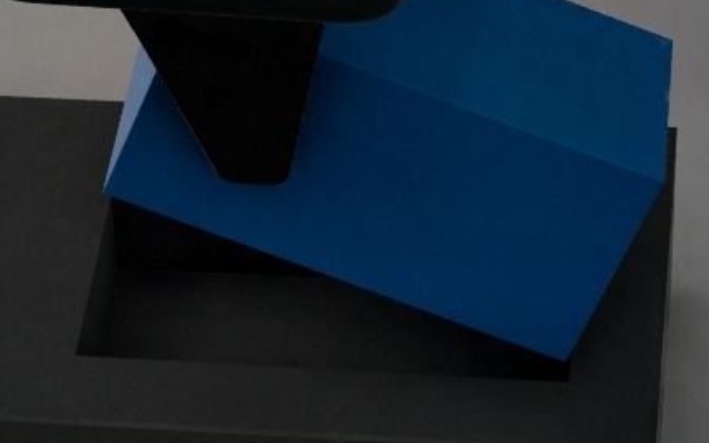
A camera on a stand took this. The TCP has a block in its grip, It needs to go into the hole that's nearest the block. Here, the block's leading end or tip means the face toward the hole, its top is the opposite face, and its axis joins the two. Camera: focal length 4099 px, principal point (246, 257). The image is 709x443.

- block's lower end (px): (347, 205)
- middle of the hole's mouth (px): (333, 286)
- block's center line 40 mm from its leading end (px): (437, 21)
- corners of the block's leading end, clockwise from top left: (136, 53), (578, 217), (565, 363), (102, 193)
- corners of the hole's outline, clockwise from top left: (111, 195), (583, 218), (568, 382), (74, 355)
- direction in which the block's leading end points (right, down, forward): [-0.34, 0.72, 0.60]
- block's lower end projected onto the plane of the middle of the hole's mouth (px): (350, 296)
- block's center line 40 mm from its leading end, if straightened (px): (342, 12)
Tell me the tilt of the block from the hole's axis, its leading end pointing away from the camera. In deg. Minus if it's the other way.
-1.1
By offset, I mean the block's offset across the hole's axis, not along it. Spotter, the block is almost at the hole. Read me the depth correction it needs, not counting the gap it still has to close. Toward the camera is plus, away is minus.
-2.7 mm
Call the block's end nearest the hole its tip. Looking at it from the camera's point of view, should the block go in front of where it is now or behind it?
behind
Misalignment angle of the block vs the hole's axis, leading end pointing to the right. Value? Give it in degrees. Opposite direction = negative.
-22.2
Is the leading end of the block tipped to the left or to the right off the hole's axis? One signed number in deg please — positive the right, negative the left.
-22.2
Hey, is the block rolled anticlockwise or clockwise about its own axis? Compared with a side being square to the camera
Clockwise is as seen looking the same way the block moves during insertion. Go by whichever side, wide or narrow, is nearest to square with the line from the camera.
anticlockwise
